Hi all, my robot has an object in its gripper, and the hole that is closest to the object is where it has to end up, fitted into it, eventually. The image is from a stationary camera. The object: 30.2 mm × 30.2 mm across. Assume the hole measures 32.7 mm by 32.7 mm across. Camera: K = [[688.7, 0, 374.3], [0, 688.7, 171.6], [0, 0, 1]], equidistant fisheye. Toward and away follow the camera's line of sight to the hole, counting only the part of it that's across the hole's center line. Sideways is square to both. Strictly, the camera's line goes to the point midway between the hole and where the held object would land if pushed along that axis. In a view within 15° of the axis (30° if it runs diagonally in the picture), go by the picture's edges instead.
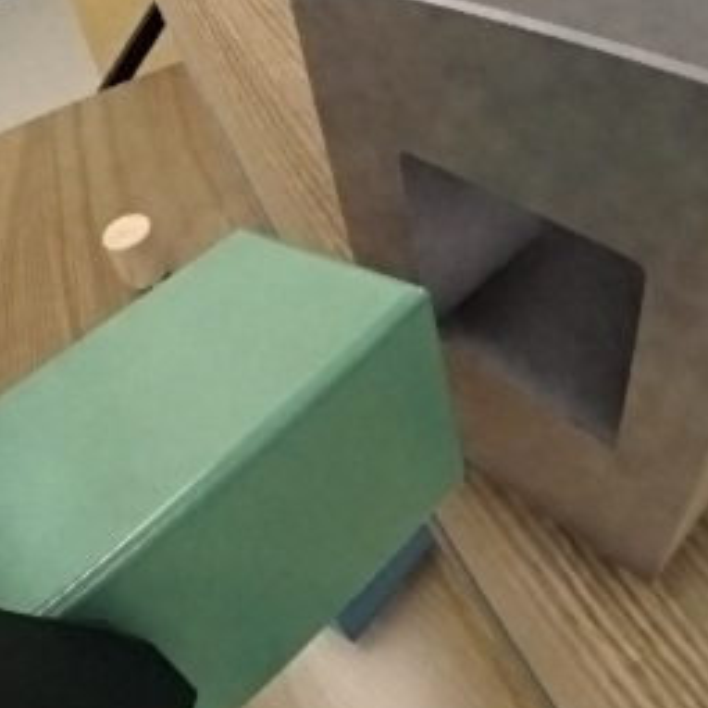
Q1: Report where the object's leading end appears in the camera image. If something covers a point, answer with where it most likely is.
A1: [354, 348]
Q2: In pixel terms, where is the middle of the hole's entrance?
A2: [512, 307]
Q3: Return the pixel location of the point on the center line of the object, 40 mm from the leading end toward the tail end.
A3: [97, 568]
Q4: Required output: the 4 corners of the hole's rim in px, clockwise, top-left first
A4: [396, 146], [647, 266], [614, 450], [428, 330]
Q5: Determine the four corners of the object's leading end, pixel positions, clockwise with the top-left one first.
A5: [242, 220], [432, 283], [470, 471], [304, 389]
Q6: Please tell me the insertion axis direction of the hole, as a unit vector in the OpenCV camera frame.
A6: [0.73, -0.50, 0.48]
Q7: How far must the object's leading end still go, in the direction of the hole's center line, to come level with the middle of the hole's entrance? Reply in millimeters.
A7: 14.3 mm
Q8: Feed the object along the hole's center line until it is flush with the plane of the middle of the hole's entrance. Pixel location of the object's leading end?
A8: [435, 282]
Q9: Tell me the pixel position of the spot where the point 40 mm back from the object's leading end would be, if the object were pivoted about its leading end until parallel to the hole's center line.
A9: [87, 549]
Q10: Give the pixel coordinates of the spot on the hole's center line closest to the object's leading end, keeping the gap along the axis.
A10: [427, 385]
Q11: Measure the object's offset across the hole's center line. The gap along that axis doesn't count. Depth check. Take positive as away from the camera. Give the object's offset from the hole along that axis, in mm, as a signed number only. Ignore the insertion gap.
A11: +10.6
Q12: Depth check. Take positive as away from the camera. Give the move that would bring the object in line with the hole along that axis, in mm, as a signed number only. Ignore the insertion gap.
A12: -10.6
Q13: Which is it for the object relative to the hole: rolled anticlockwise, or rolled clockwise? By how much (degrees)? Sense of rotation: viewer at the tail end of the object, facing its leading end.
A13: Anticlockwise, 8°
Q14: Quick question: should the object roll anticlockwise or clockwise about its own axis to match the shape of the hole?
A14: Clockwise
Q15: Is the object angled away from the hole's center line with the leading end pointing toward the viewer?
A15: No
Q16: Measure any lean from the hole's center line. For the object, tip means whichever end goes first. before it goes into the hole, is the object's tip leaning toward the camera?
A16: no
